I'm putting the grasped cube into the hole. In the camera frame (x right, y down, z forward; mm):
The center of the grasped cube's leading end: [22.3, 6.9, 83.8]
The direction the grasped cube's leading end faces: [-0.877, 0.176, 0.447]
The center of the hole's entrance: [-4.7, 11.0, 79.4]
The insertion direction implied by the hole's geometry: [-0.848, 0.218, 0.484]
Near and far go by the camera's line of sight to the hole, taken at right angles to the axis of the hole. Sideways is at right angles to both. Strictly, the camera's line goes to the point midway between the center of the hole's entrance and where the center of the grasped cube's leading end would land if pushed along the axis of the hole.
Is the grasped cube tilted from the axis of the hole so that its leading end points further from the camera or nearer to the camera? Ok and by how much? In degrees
Nearer, 2.7°

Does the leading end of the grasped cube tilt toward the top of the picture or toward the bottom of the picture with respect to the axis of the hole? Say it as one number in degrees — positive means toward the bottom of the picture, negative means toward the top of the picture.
-2.4

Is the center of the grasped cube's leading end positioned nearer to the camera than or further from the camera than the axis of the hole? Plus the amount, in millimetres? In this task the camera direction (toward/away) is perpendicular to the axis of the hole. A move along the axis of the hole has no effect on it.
Further, 17.2 mm
